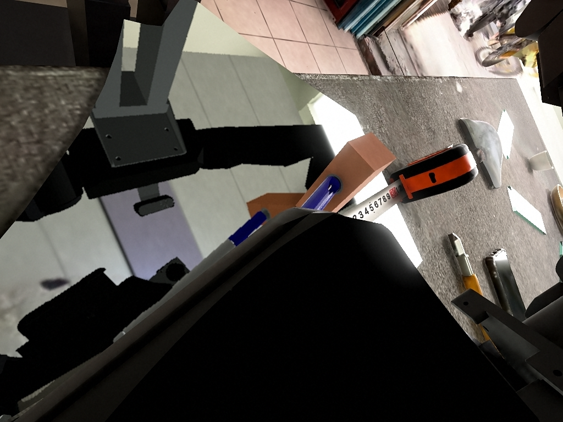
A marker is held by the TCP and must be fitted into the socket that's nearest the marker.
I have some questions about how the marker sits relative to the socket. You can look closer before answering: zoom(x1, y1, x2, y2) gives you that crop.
zoom(280, 140, 380, 240)
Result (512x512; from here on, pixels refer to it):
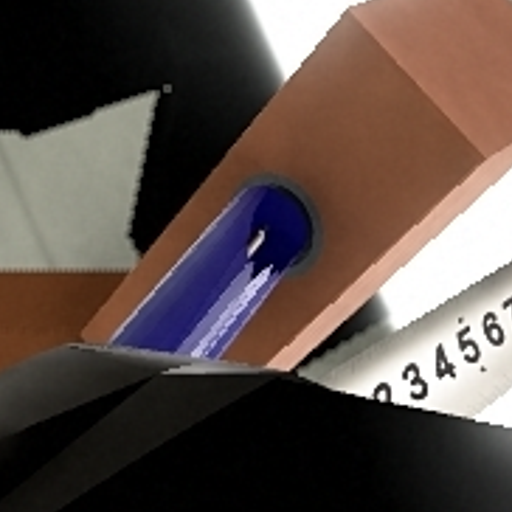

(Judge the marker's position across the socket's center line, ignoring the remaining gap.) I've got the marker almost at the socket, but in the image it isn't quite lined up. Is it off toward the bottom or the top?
top

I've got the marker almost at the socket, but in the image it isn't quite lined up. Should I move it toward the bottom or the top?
bottom

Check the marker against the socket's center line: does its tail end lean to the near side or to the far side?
Near side

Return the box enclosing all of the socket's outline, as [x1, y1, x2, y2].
[237, 183, 313, 268]

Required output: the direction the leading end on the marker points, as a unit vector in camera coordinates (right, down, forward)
[0.53, -0.55, 0.65]

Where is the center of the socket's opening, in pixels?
(274, 226)

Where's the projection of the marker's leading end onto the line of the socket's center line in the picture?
(262, 233)

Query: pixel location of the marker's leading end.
(268, 223)

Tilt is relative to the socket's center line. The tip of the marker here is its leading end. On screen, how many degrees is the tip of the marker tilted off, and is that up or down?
13°, up

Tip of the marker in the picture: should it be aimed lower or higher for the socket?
lower

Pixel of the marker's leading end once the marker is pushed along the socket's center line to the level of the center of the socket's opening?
(280, 216)

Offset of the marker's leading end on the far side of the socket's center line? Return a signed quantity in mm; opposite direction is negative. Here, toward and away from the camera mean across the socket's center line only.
-1.5

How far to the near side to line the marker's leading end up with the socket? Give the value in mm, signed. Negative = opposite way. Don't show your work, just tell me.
-1.5
